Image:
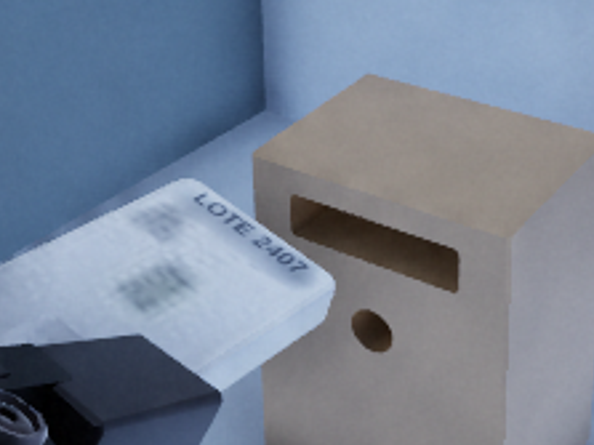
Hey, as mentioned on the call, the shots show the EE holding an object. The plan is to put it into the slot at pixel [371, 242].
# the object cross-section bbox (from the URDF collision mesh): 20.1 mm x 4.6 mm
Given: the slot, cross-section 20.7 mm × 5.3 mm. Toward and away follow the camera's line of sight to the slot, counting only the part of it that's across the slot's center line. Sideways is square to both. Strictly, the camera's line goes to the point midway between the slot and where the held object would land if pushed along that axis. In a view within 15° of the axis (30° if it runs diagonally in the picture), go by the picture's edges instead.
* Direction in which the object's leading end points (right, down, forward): [0.64, -0.21, 0.74]
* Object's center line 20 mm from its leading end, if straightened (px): (124, 346)
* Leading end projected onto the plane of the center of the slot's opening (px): (330, 186)
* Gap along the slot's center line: 13 mm

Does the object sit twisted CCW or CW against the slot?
It sits twisted 15° CW.
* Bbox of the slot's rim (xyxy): [289, 192, 459, 295]
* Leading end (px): (258, 242)
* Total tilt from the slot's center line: 6 degrees
